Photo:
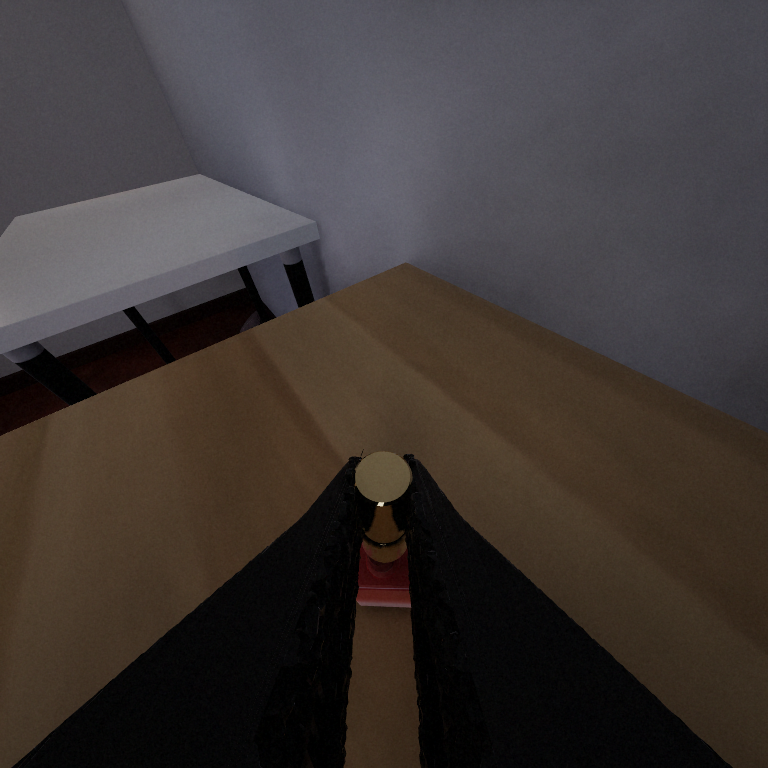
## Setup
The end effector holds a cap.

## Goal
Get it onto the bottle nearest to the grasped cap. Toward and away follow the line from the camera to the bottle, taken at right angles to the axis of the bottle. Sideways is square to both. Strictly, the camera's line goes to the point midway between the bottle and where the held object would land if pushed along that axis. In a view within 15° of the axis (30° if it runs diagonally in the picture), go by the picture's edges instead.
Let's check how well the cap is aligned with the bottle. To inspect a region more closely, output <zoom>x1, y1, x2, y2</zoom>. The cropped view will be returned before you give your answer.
<zoom>350, 490, 470, 610</zoom>
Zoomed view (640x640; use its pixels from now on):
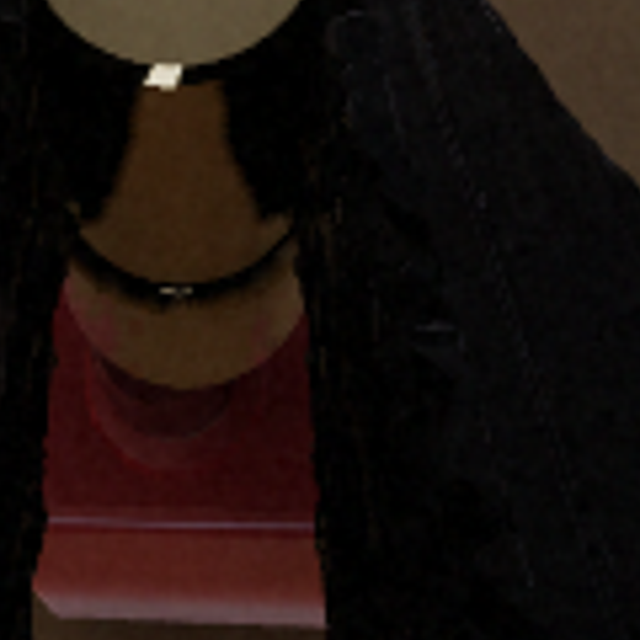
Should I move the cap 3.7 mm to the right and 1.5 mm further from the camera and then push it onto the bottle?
Not yet. That move goes the wrong way. Swing the cap's tail end 5° to the left, pivoting on its leading end. Shift the cap 3.7 mm to the left and 1.5 mm further from the camera. Then slide it straight on.
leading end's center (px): (187, 242)
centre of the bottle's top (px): (160, 329)
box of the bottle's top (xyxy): [92, 256, 227, 405]
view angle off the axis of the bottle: 17°
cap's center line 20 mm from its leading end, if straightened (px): (150, 121)
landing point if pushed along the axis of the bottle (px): (213, 329)
